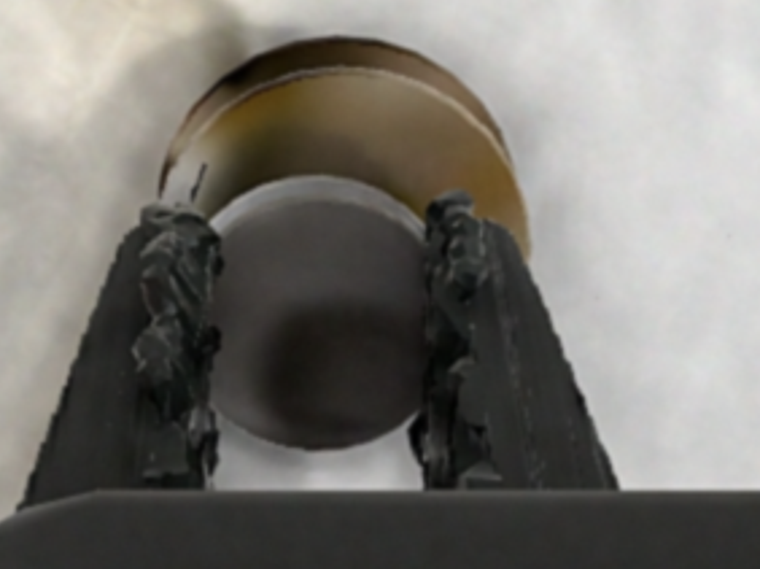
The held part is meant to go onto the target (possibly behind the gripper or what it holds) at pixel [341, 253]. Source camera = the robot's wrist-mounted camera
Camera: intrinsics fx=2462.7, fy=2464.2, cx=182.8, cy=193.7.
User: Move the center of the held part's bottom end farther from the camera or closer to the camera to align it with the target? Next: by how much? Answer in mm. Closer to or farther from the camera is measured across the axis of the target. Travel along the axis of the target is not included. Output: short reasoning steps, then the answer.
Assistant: Leading end at (315, 301), target at (341, 253)
Gap along the axis ≈ 1.3 mm
Pushed straight on, it lands at (315, 293)
Its miss has a component of 38.2 px farther from the camera
Scale that way ≈ 14.97 px/mm
Offset = 38.2 / 14.97 = 2.6 mm
=> closer, 2.6 mm
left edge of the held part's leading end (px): (179, 311)
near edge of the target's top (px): (326, 70)
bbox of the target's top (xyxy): [154, 71, 530, 425]
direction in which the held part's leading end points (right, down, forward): [0.04, -0.35, 0.94]
